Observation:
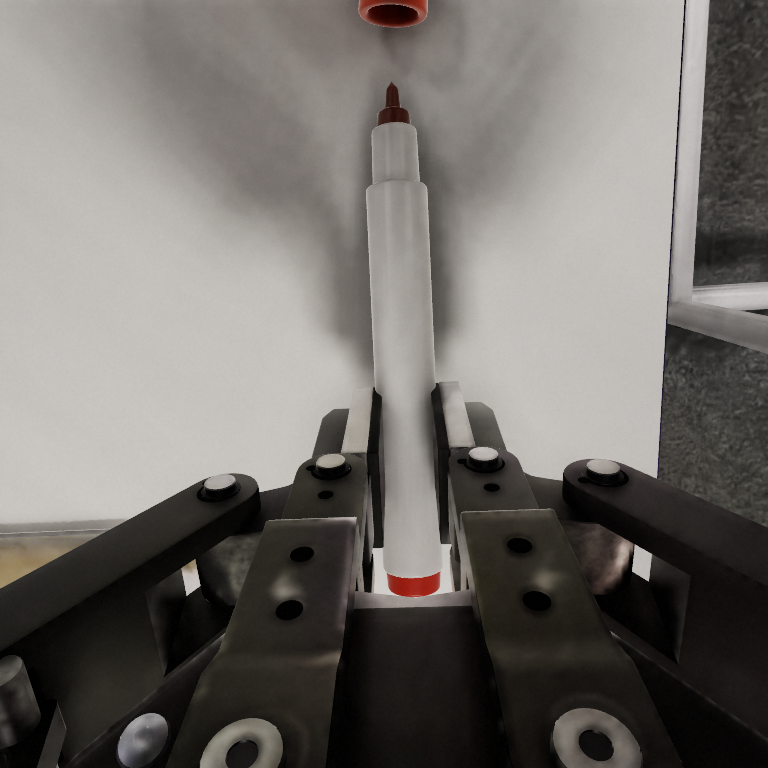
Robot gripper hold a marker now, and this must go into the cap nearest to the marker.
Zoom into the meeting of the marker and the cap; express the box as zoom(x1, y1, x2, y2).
zoom(300, 0, 530, 230)
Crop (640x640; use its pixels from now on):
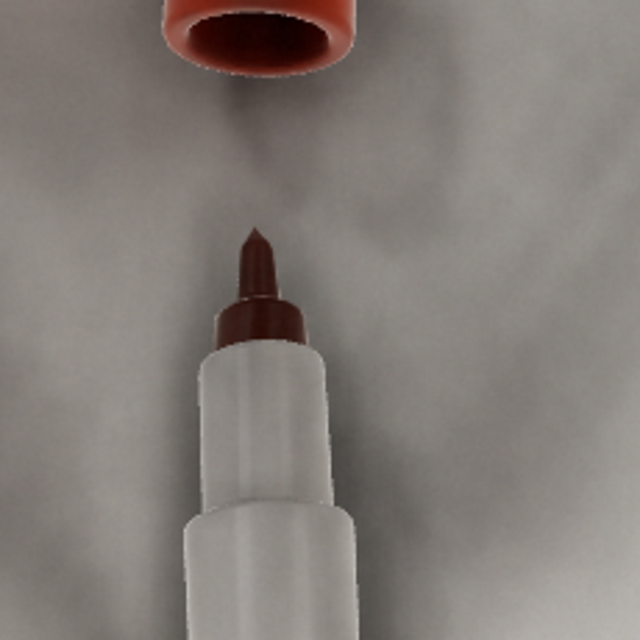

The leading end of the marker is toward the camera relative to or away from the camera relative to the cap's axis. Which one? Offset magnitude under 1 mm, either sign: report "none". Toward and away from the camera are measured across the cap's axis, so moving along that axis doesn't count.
none

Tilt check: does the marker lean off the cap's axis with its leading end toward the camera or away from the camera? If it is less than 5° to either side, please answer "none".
away

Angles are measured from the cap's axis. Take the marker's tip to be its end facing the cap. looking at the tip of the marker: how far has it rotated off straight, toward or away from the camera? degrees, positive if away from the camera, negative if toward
+13°

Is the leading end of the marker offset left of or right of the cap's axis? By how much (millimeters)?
right, 0.3 mm

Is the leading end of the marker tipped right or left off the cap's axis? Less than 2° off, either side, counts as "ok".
left

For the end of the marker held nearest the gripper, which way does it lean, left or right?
right
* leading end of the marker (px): [255, 226]
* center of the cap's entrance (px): [258, 43]
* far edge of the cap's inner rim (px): [257, 69]
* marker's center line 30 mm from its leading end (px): [270, 570]
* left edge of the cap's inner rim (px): [188, 40]
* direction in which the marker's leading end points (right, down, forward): [-0.05, -1.00, -0.03]
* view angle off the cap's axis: 71°
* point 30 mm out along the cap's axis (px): [243, 417]
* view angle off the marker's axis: 63°
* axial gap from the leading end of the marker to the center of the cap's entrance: 14.3 mm
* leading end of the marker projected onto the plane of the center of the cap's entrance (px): [262, 41]
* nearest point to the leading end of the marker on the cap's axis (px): [251, 227]
